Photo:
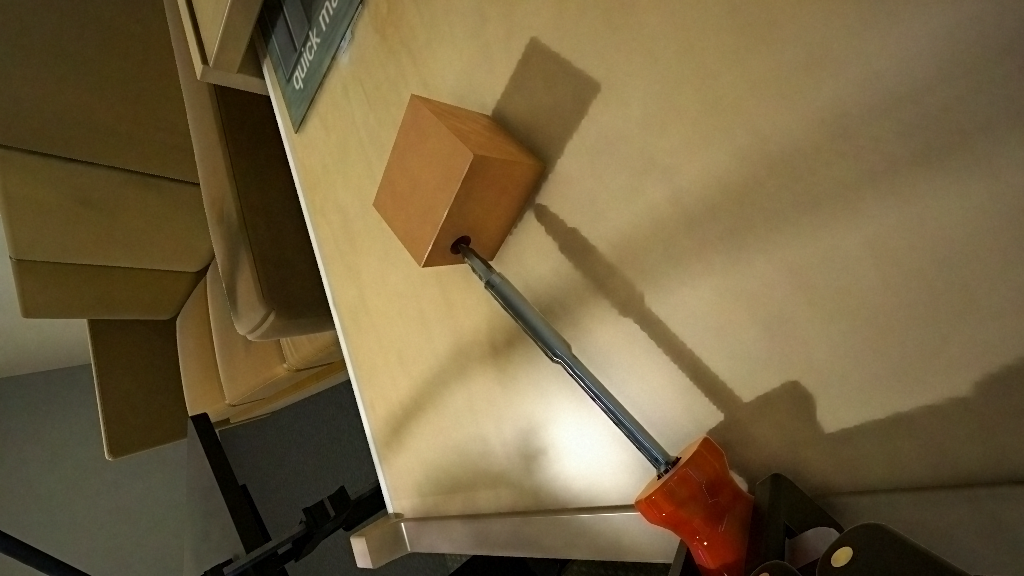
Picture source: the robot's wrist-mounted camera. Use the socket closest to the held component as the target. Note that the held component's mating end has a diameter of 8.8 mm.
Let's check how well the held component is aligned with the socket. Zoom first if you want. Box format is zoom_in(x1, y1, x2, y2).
zoom_in(440, 200, 540, 300)
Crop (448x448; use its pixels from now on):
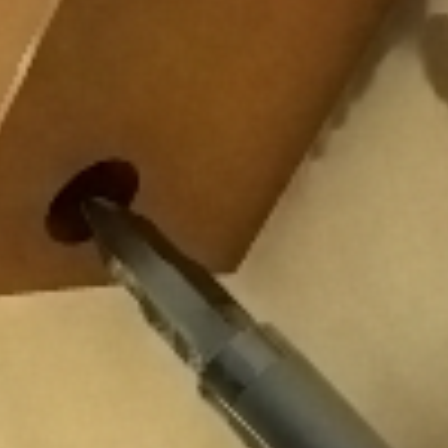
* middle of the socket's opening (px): (92, 202)
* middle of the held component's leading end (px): (86, 198)
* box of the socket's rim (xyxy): [45, 158, 139, 244]
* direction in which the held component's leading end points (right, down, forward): [-0.63, -0.66, 0.40]

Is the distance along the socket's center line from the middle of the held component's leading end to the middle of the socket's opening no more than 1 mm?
yes
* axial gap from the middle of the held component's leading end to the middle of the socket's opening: 0 mm
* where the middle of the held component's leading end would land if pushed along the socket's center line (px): (83, 196)
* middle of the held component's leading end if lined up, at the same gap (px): (95, 205)
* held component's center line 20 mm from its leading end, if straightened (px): (216, 350)

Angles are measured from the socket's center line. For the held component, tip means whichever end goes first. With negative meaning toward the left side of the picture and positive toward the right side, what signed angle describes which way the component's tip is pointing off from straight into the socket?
-2°

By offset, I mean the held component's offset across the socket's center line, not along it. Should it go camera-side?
No.
